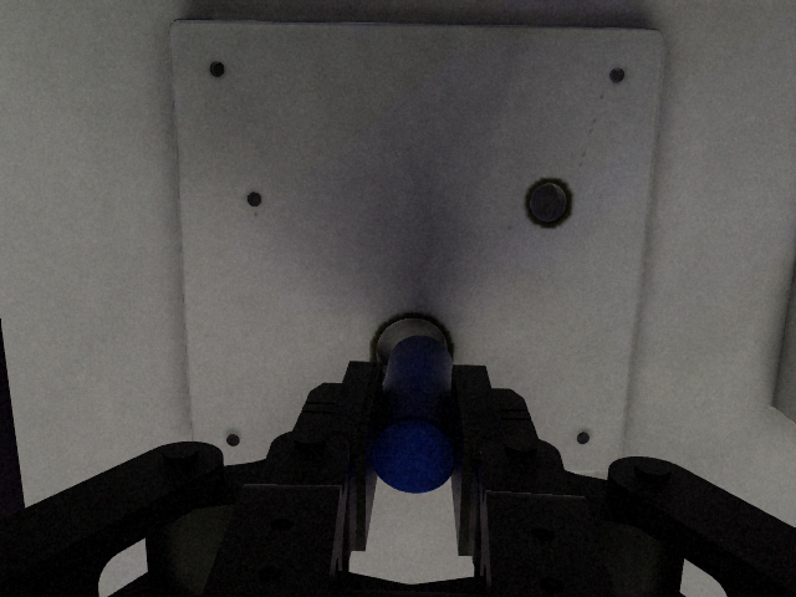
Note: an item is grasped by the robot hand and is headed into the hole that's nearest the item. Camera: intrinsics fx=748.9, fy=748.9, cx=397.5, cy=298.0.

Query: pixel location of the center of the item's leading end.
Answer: (420, 365)
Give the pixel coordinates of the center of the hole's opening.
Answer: (411, 352)
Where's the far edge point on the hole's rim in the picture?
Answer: (418, 385)
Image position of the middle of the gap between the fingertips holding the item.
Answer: (415, 420)
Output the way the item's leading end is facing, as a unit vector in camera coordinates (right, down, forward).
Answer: [0.05, -0.25, 0.97]
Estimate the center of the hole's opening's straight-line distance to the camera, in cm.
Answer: 18.7 cm
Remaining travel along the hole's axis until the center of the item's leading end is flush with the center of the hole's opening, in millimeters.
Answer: 3.4 mm
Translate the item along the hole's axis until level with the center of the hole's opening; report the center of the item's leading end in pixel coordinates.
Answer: (419, 360)
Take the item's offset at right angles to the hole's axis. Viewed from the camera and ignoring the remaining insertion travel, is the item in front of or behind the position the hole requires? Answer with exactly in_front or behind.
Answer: behind
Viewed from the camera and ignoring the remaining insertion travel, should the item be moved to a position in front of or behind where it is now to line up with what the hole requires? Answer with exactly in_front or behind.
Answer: in_front
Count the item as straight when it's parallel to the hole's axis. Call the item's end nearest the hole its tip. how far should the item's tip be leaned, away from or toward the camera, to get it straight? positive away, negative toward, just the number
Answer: -2°
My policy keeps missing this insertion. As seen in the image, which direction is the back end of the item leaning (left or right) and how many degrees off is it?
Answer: Left, 5 degrees
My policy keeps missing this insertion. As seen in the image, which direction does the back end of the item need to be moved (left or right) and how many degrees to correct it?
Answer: Right, 5 degrees
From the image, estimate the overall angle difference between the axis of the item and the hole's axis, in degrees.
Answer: 6 degrees
